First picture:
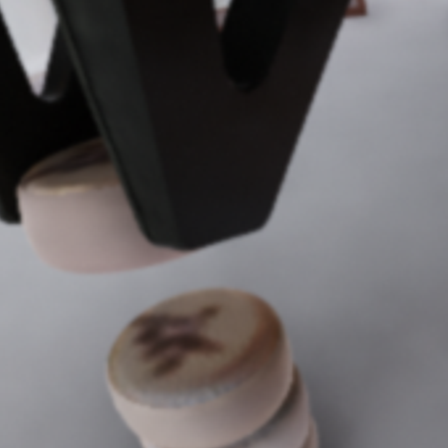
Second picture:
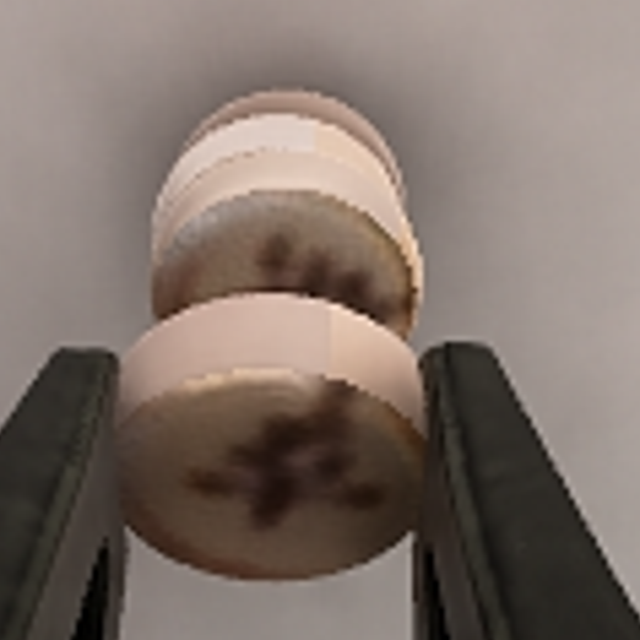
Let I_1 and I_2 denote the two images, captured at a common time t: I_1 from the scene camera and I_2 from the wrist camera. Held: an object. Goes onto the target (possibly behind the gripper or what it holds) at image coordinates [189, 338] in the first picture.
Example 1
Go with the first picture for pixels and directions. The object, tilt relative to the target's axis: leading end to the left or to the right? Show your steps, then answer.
Leading end at (142, 229)
10 mm back along its center line: (125, 149)
If it were straight, that would be at (116, 154)
The difference has a component of 10.1 px to the right
At about 8.95 px/mm, that's 10.1 / 8.95 = 1.1 mm
Its rear end leans asin(1.1 / 10) = 6° that way, so its leading end points to the left
=> left

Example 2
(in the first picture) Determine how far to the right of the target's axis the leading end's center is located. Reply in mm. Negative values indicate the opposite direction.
-0.9

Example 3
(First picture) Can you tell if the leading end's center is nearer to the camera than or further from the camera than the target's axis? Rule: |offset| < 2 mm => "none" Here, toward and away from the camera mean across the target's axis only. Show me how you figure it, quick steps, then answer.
The first picture: leading end at (142, 229), target at (189, 338)
The second picture: leading end at (271, 404), target at (284, 306)
Let g be the gap along the axis, d the offset away from the first picture's camera, and s the offset to the right in the first picture
s ≈ -0.9 mm
In the first picture it looks 14.2 mm out along the axis: 0.8 g + 0.6 d = 14.2
In the second picture it looks -0.7 mm across the axis (right is positive): 0.82 d - 0.57 s = -0.7
Solving: g = 18.9 mm, d = -1.5 mm
=> none

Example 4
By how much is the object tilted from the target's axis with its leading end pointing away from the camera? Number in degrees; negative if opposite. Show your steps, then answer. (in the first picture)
Leading end at (142, 229)
10 mm back along its center line: (125, 149)
If it were straight, that would be at (116, 154)
The difference has a component of 2.6 px further from the camera
At about 2.69 px/mm, that's 2.6 / 2.69 = 1.0 mm
Its rear end leans asin(1.0 / 10) = 6° that way, so its leading end points nearer to the camera
=> -6
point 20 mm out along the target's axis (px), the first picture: (145, 214)
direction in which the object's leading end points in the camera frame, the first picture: [0.12, 0.81, 0.58]
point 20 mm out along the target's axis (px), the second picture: (279, 426)
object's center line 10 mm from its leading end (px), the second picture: (268, 491)
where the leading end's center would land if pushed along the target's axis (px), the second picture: (277, 292)
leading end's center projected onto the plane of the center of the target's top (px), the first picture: (185, 346)

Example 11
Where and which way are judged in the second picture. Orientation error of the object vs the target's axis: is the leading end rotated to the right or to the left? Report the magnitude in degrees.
left, 1 degree
